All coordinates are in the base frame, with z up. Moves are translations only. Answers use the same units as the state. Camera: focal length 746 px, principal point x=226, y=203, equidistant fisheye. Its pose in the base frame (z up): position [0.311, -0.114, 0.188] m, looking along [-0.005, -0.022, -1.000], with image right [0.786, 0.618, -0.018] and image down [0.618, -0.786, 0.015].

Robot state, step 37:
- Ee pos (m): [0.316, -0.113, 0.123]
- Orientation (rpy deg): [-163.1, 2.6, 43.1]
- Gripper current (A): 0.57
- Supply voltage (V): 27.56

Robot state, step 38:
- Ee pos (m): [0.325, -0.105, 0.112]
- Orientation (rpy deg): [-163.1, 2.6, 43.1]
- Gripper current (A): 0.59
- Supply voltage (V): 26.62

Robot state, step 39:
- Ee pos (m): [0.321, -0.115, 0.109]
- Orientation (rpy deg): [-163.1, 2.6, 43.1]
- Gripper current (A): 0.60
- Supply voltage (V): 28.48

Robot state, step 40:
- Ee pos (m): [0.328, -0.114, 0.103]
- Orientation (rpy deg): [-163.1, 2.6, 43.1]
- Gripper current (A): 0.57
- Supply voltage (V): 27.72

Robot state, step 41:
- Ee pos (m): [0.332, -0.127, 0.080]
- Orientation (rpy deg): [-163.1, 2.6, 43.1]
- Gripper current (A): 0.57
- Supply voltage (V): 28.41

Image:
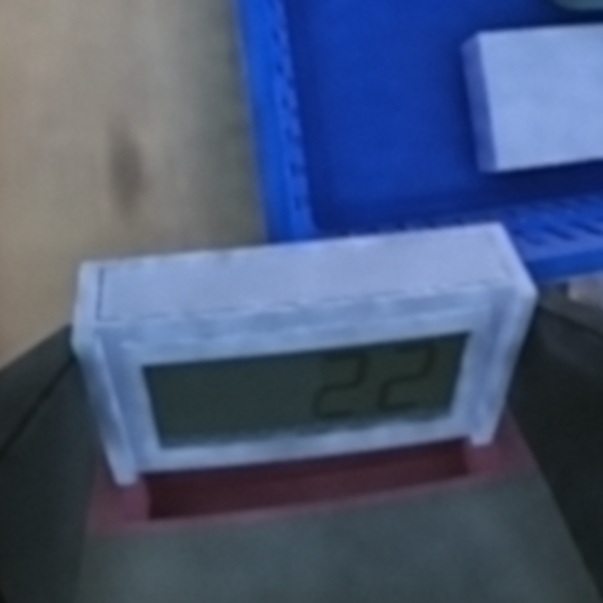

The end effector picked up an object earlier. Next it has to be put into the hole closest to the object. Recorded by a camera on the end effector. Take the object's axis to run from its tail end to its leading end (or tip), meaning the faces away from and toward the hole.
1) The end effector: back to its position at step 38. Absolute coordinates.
[0.325, -0.105, 0.112]
